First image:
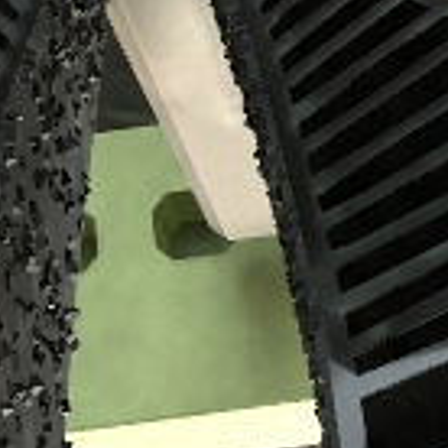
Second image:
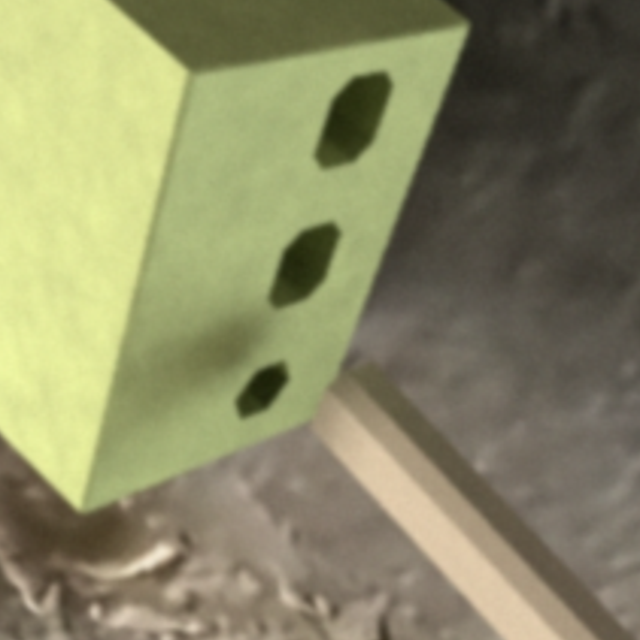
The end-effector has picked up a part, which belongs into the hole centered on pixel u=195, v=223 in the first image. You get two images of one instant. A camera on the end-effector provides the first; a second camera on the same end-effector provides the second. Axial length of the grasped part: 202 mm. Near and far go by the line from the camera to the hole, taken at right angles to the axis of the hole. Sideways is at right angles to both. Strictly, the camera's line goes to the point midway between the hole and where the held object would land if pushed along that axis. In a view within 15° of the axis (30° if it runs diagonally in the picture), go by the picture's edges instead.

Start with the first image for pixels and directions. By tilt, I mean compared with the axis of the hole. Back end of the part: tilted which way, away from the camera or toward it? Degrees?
Toward the camera, 5°
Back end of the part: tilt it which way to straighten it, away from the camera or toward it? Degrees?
Away from the camera, 5°
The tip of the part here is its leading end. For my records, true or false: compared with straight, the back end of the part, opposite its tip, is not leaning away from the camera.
True
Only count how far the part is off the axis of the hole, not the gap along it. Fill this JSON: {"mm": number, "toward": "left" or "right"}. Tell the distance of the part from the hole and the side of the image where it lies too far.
{"mm": 7, "toward": "right"}
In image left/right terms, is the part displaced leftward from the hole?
No
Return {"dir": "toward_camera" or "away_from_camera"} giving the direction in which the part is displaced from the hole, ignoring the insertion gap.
{"dir": "toward_camera"}
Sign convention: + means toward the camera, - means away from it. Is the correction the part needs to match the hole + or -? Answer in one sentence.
The correction is -.
